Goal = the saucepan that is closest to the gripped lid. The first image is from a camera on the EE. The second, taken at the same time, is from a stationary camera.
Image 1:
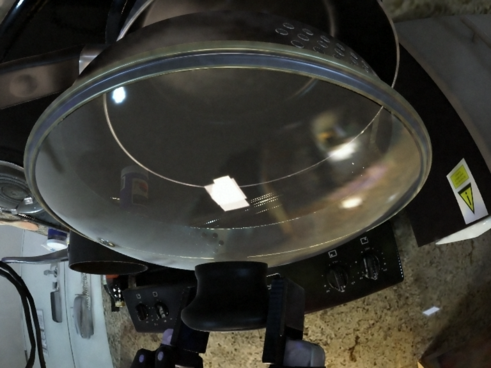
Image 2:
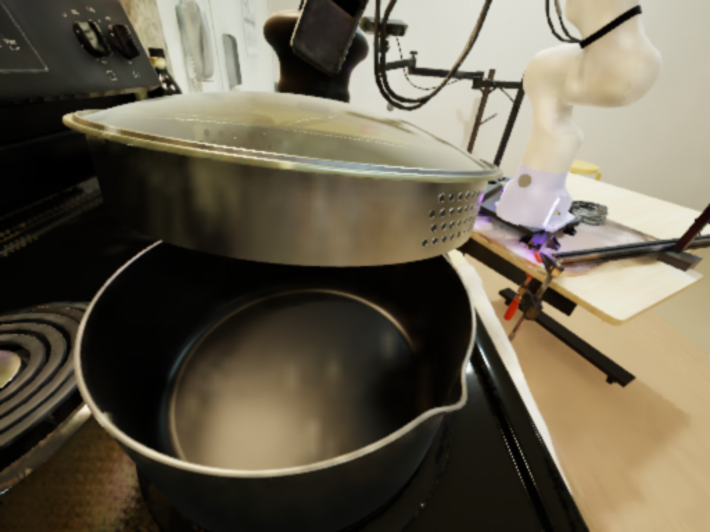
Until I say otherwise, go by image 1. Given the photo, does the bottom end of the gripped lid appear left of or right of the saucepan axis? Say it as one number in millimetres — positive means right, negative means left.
-34.9
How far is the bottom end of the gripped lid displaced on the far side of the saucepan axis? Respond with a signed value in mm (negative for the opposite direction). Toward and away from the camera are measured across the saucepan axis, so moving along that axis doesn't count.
4.3
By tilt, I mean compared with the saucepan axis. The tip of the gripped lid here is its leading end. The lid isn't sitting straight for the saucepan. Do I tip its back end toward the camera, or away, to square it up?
Away
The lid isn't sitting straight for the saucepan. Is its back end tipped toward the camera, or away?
Toward
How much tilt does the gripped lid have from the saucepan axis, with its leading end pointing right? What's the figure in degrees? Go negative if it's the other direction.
9
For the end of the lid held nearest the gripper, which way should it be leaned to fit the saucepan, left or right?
right
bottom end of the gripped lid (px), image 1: (228, 179)
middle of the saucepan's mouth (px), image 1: (267, 113)
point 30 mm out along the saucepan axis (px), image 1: (280, 148)
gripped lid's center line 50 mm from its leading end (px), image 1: (231, 263)
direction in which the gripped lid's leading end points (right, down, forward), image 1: [-0.06, -0.88, 0.47]
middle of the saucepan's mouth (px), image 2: (298, 276)
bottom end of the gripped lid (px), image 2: (308, 193)
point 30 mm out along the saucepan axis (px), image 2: (295, 231)
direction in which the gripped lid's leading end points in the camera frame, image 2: [-0.13, 0.89, 0.44]
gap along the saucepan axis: 38.5 mm
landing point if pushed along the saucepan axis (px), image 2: (310, 246)
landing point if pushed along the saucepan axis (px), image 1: (218, 131)
